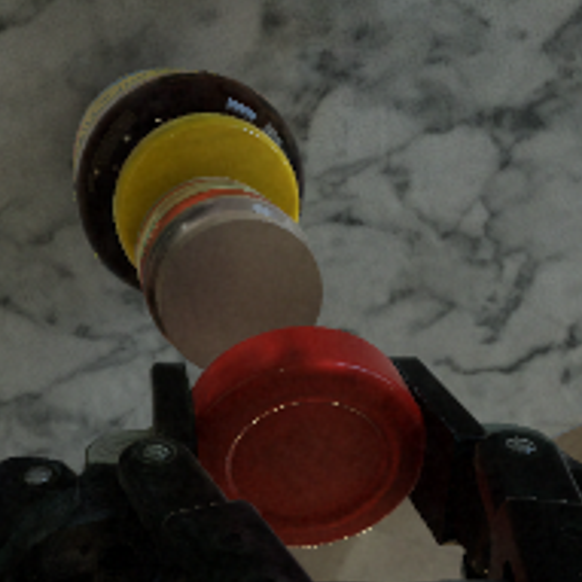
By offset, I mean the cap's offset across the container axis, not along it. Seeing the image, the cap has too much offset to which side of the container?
The right

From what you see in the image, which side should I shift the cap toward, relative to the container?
The left

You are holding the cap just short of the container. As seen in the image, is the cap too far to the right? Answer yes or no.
Yes

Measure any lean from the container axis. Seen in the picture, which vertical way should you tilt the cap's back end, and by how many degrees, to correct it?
Up, 13°

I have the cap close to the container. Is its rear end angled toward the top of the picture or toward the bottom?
Bottom

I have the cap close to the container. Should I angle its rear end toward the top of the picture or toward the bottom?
Top

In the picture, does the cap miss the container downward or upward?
It misses downward in the picture.

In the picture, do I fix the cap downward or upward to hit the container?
Fix it upward in the picture.

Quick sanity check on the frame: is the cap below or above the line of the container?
Below
